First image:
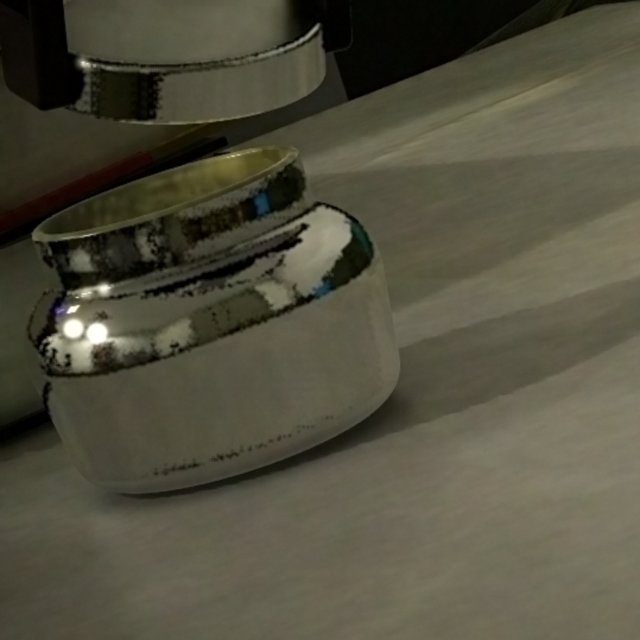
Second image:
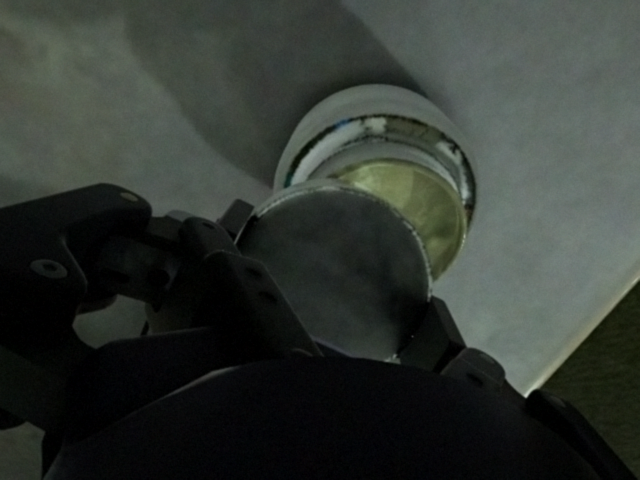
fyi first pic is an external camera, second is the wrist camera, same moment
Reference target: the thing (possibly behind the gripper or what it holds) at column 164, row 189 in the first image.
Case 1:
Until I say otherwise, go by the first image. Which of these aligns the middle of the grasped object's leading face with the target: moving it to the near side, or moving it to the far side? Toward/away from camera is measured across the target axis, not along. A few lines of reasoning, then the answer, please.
The first image: leading end at x=183, y=76, target at x=164, y=189
The second image: leading end at x=329, y=274, target at x=381, y=237
Let g be the gap along the axis, d the offset away from the first image's camera, and s the offset to the right in the first image
s ≈ 11.9 mm
In the first image it looks 22.7 mm out along the axis: 0.99 g + 0.14 d = 22.7
In the second image it looks -18.3 mm across the axis (right is positive): -0.84 d - 0.55 s = -18.3
Solving: g = 21.0 mm, d = 14.0 mm
Answer: near side

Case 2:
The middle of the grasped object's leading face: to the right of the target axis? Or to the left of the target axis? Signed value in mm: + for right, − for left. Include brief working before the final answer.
Leading end at x=183, y=76, target at x=164, y=189
Gap along the axis ≈ 20.9 mm
Pushed straight on, it lands at x=212, y=165
Its miss has a component of 53.8 px right
Scale that way ≈ 4.53 px/mm
Offset = 53.8 / 4.53 = 11.9 mm
Answer: 11.9

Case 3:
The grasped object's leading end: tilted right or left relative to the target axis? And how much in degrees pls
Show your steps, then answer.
Leading end at x=183, y=76
10 mm back along its center line: x=181, y=33
If it were straight, that would be at x=169, y=33
The difference has a component of 10.9 px right
At about 4.53 px/mm, that's 10.9 / 4.53 = 2.4 mm
Its tail end leans asin(2.4 / 10) = 14° that way, so its leading end points left
Answer: 14° left

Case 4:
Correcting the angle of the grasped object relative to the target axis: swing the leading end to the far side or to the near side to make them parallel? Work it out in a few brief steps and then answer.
If it were straight, the grasped object would be seen about 84° from end-on
It's seen about 71° from end-on
Its tail end leans 84 - 71 = 13° to the near side, so its leading end points to the far side
Answer: near side
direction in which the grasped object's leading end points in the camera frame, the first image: [0.00, 0.92, 0.40]
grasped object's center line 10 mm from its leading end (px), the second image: x=329, y=284
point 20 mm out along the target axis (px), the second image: x=385, y=271
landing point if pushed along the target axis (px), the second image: x=329, y=238

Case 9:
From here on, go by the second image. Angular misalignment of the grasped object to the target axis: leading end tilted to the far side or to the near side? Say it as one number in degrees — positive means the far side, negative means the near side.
19
